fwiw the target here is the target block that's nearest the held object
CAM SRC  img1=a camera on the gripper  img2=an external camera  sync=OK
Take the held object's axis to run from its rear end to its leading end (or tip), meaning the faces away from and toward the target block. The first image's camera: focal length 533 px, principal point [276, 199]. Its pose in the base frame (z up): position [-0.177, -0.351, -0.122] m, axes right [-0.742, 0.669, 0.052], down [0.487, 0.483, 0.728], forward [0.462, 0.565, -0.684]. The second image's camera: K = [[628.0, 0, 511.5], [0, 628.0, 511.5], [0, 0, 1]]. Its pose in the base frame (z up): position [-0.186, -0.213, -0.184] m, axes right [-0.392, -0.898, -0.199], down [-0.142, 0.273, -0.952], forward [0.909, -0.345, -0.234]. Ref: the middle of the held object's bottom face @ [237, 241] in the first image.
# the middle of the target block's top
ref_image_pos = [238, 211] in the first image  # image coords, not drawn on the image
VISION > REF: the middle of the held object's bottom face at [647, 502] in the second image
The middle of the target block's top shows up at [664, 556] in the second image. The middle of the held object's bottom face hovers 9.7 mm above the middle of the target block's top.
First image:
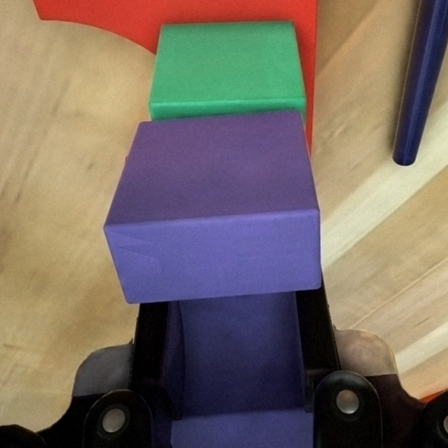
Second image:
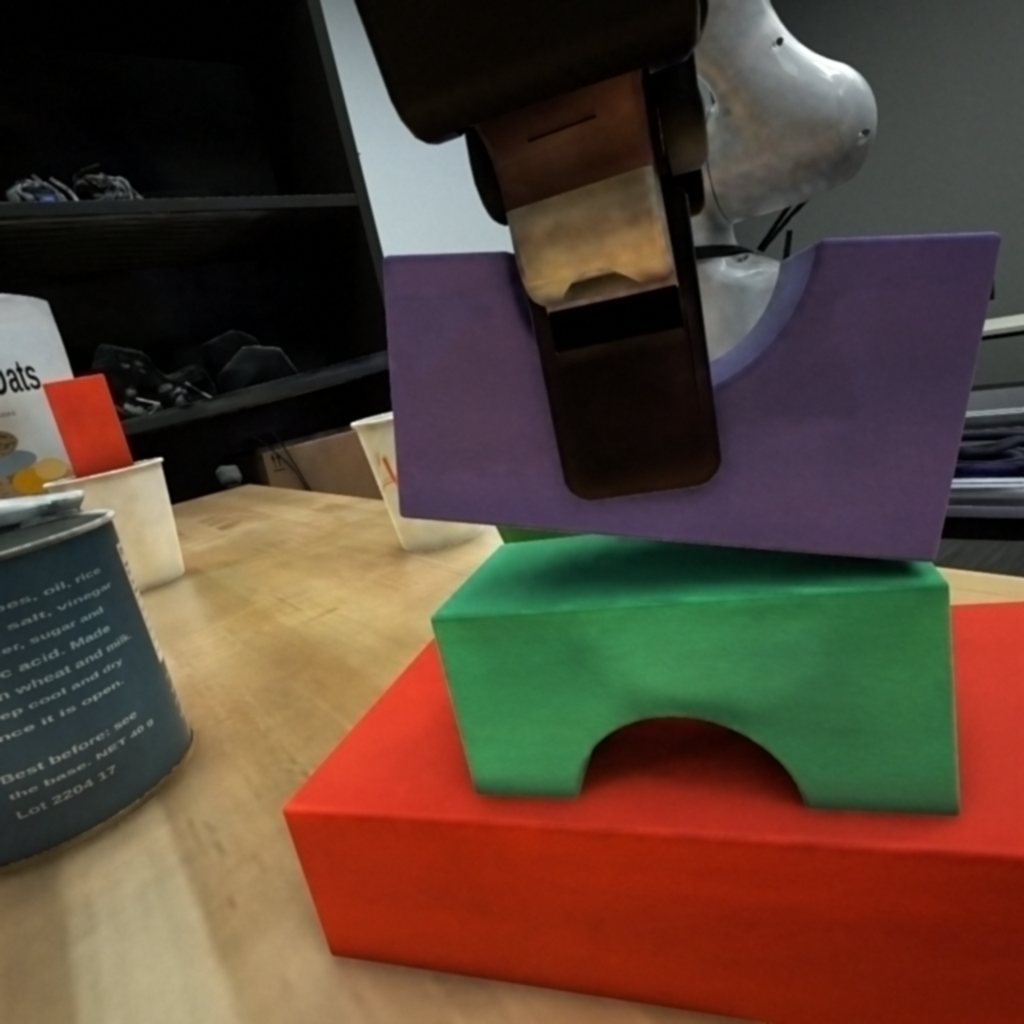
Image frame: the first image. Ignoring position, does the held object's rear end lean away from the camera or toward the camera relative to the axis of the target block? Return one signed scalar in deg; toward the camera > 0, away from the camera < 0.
12
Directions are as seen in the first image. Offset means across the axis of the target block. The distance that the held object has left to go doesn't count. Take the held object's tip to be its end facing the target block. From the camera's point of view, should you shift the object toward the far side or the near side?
The near side
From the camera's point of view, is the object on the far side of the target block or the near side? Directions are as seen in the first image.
The far side
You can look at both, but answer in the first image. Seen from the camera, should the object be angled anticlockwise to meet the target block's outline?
No
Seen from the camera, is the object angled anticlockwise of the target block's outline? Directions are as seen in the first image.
Yes
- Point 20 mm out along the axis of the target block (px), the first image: [238, 269]
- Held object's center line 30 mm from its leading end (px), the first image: [237, 327]
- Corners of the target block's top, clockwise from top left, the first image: [144, 104], [308, 97], [302, 283], [190, 290]
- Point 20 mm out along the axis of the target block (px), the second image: [647, 443]
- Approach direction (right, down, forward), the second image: [0.20, 0.95, 0.23]
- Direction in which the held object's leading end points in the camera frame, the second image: [0.01, 0.95, 0.31]
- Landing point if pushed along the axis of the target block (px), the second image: [655, 556]
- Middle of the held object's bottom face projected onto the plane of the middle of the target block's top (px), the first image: [236, 214]
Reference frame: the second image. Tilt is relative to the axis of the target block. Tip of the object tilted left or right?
Left
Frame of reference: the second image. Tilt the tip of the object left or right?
Right
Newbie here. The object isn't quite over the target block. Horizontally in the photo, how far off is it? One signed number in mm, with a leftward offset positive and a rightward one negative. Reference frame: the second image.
+1 mm
